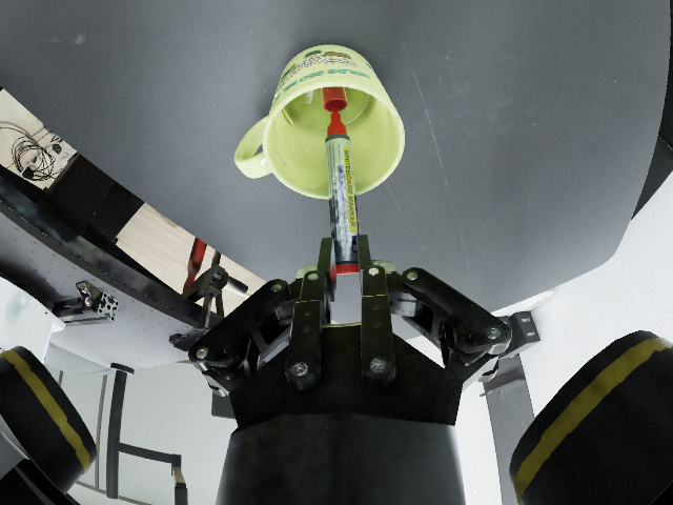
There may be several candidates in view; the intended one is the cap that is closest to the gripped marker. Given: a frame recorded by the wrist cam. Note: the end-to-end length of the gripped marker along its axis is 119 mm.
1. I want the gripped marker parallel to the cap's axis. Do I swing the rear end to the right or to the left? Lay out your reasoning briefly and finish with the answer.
Leading end at [334, 108]
50 mm back along its center line: [340, 169]
If it were straight, that would be at [344, 169]
The difference has a component of 4.3 px to the left
At about 1.49 px/mm, that's 4.3 / 1.49 = 2.9 mm
Its rear end leans asin(2.9 / 50) = 3° that way, so its leading end points to the right
=> Right

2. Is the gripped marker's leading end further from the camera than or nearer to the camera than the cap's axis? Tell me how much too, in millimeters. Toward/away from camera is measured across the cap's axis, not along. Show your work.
Leading end at [334, 108], cap at [335, 105]
Gap along the axis ≈ 1.6 mm
Pushed straight in, it lands at [334, 106]
Its miss has a component of 1.1 px further from the camera
Scale that way ≈ 0.73 px/mm
Offset = 1.1 / 0.73 = 1.5 mm
=> Further, 1.5 mm
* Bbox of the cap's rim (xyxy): [325, 99, 345, 111]
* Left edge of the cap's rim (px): [325, 107]
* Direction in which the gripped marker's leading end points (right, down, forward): [-0.07, -0.99, 0.10]
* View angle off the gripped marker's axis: 56°
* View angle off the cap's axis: 56°
